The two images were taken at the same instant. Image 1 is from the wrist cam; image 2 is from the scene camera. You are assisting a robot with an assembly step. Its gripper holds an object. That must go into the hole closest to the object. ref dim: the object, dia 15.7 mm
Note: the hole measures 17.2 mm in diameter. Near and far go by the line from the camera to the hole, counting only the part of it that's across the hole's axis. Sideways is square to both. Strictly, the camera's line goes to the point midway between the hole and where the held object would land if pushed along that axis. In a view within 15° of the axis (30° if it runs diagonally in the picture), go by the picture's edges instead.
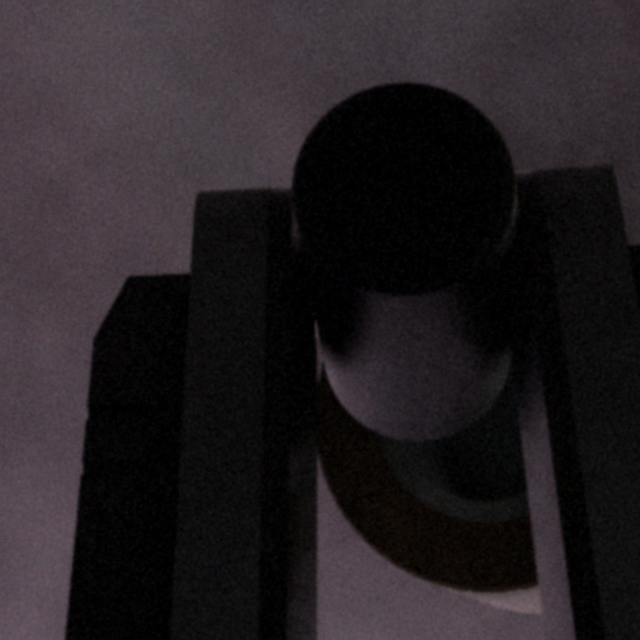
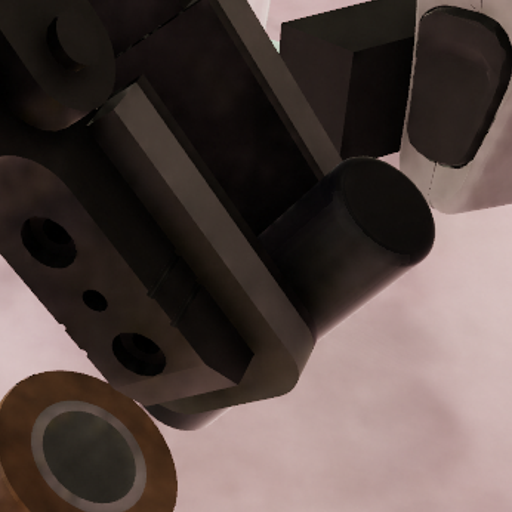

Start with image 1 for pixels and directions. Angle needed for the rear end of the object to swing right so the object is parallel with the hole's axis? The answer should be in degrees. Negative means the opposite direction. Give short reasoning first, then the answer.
Leading end at [416, 349]
30 mm back along its center line: [408, 246]
If it were straight, that would be at [335, 263]
The difference has a component of 71.7 px right
At about 14.54 px/mm, that's 71.7 / 14.54 = 4.9 mm
Its rear end leans asin(4.9 / 30) = 9° that way, so its leading end points left
So: -9
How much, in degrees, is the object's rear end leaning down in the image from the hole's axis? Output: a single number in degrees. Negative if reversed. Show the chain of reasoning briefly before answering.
Leading end at [416, 349]
30 mm back along its center line: [408, 246]
If it were straight, that would be at [335, 263]
The difference has a component of 14.5 px up in the image
At about 14.35 px/mm, that's 14.5 / 14.35 = 1.0 mm
Its rear end leans asin(1.0 / 30) = 2° that way, so its leading end points down in the image
So: -2
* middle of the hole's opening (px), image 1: [485, 410]
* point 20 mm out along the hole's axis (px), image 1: [451, 372]
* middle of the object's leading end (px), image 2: [176, 381]
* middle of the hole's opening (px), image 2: [90, 455]
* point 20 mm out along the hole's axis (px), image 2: [155, 389]
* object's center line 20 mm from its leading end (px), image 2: [256, 315]
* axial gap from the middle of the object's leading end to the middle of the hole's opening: 21.4 mm
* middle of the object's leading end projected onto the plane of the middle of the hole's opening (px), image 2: [105, 452]
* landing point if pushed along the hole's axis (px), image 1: [457, 392]
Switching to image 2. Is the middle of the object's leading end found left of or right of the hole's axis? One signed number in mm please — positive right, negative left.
+1.4
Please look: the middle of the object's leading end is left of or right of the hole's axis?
right
